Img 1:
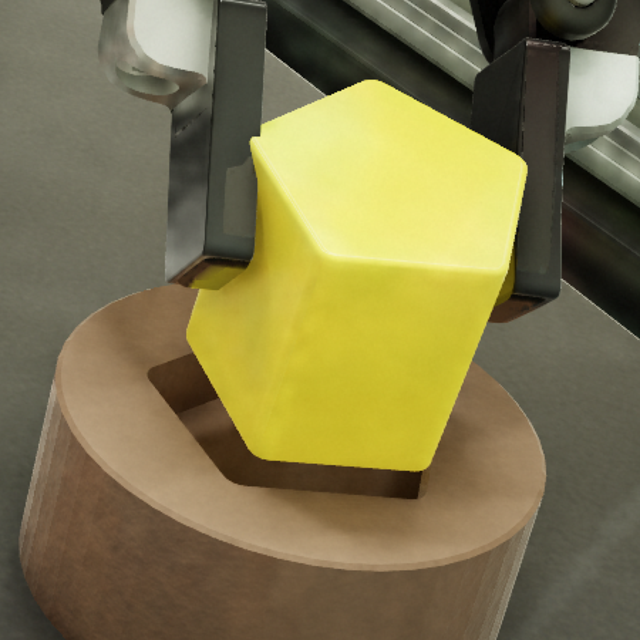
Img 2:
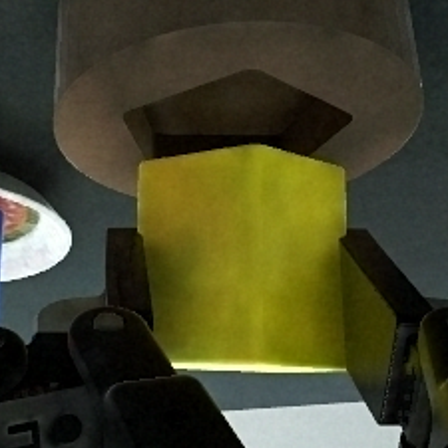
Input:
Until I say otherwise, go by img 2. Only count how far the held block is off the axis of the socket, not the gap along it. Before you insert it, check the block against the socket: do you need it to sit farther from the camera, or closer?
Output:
Closer

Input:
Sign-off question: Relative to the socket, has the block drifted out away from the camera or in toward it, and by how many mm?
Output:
Out away from the camera, 2.4 mm

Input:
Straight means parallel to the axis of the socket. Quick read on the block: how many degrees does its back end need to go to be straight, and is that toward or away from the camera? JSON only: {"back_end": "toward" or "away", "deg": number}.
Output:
{"back_end": "toward", "deg": 12}

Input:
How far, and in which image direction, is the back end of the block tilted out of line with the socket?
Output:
3° to the left
